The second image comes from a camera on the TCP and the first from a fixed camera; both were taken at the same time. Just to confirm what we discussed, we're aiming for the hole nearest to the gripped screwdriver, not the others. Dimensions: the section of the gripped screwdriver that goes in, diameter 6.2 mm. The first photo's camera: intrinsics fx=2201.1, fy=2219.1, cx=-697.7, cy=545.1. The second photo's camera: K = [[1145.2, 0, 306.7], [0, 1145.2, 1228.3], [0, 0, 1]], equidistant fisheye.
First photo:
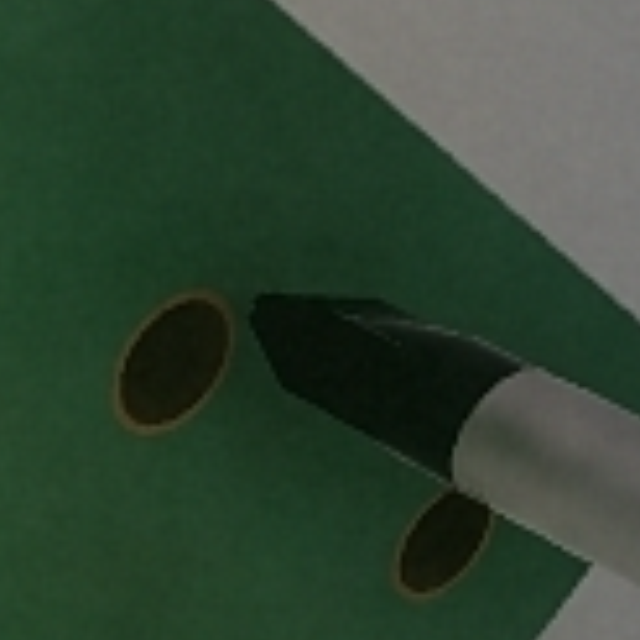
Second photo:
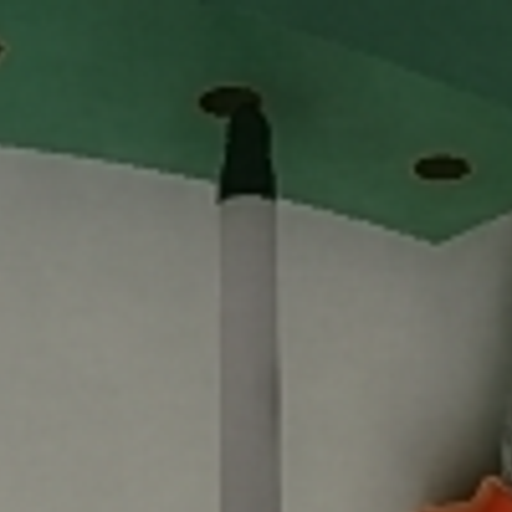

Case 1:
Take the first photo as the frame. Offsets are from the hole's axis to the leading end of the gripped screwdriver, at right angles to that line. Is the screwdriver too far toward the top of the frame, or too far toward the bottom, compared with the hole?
Too far toward the top
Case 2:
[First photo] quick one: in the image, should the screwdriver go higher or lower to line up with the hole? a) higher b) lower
b
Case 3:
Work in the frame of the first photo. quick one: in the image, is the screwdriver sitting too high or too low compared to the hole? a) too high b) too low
a
